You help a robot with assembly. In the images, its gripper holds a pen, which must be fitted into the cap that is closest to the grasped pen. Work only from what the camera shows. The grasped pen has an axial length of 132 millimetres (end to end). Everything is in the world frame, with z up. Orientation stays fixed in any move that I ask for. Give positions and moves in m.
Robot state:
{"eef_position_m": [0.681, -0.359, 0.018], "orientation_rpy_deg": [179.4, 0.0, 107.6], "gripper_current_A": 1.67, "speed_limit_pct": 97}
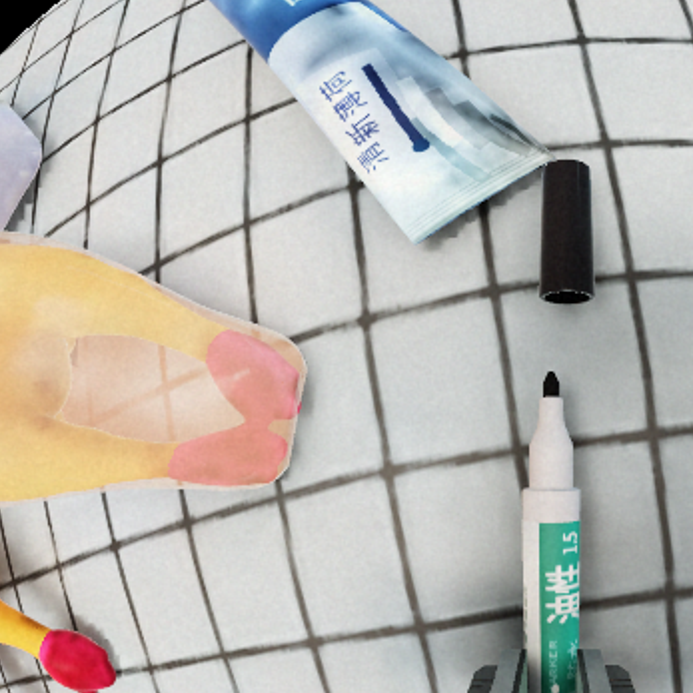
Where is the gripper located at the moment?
[0.681, -0.359, 0.018]
